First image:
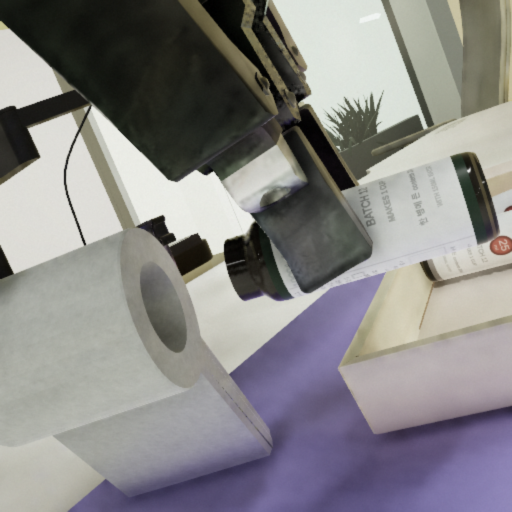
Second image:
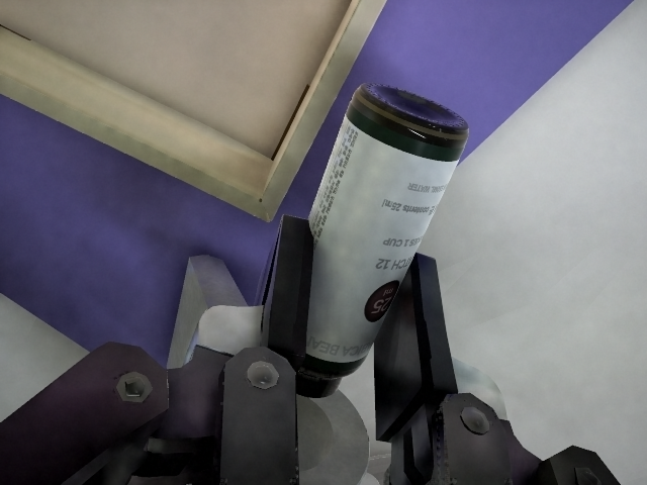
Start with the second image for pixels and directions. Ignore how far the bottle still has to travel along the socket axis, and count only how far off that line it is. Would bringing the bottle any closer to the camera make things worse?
Yes

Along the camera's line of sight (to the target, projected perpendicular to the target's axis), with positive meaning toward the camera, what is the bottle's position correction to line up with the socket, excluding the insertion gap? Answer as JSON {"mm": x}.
{"mm": -3}

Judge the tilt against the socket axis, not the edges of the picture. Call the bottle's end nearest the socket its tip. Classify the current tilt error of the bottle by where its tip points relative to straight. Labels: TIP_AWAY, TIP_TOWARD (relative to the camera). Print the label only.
TIP_TOWARD

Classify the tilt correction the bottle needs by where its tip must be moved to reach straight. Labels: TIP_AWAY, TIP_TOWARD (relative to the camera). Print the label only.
TIP_AWAY
